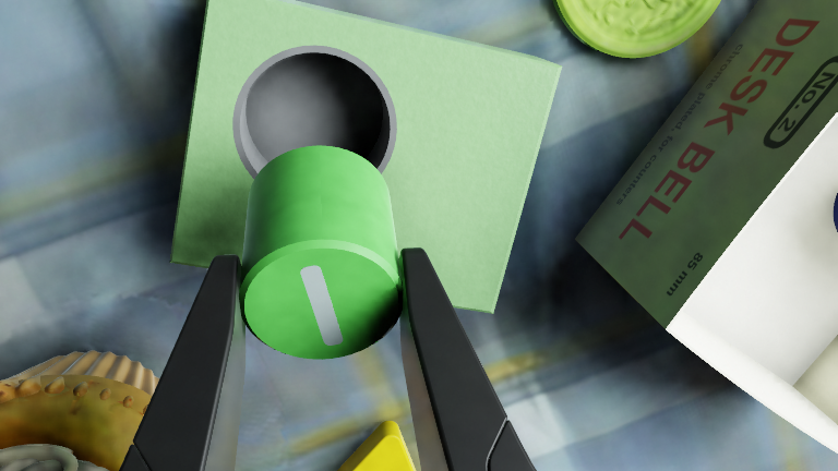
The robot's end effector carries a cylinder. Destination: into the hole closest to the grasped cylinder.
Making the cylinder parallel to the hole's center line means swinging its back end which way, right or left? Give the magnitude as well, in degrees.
Right, 1°
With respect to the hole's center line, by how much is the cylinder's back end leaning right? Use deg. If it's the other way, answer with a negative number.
-1
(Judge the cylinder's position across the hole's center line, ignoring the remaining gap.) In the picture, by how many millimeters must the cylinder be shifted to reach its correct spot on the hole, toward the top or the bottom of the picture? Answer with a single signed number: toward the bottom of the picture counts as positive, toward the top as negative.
-12 mm
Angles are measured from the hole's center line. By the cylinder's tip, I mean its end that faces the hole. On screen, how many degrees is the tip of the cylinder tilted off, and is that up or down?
20°, up
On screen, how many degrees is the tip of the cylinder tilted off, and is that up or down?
20°, up
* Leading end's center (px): (319, 202)
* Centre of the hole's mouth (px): (316, 128)
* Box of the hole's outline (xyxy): [240, 52, 389, 199]
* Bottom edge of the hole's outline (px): (319, 200)
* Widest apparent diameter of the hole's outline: 151 px
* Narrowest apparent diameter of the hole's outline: 147 px
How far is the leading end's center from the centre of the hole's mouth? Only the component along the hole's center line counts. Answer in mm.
Can't tell exactly from nearly end-on: probably 11 to 28 mm. A side view would settle it.
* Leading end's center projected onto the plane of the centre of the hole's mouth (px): (318, 182)
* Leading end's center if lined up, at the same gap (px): (317, 144)
